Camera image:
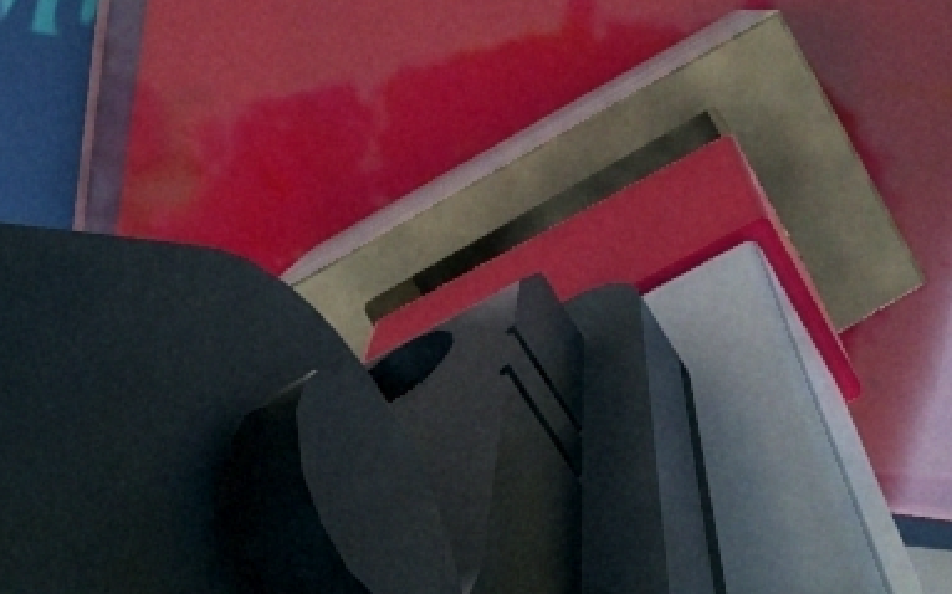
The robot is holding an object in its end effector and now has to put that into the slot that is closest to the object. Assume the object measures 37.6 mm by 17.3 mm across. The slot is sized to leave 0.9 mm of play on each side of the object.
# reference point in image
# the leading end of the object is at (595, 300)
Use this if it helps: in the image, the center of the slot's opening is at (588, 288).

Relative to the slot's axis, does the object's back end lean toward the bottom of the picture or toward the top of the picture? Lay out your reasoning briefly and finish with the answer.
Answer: Leading end at (595, 300)
10 mm back along its center line: (597, 351)
If it were straight, that would be at (596, 329)
The difference has a component of 23.2 px toward the bottom of the picture
At about 11.45 px/mm, that's 23.2 / 11.45 = 2.0 mm
Its back end leans asin(2.0 / 10) = 12° that way, so its leading end points toward the top of the picture
So: down

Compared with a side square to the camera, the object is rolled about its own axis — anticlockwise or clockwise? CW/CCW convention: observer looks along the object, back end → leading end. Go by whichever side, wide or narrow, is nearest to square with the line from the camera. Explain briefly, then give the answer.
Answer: Across its leading end, its midline runs from (422, 391) to (772, 207)
Square to the camera, that would run from (392, 312) to (793, 288)
So it's rolled about 27° anticlockwise
So: anticlockwise

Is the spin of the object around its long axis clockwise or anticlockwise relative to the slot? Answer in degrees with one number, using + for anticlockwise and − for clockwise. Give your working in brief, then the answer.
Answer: Across its leading end, its midline runs from (422, 391) to (772, 207)
Matched to the slot, that would run from (422, 392) to (772, 206)
So it's rolled about 0°
So: 0
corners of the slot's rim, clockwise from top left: (360, 305), (716, 104), (809, 272), (460, 470)
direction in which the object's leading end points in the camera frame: [-0.08, -0.28, 0.96]
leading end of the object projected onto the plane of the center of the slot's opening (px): (595, 289)
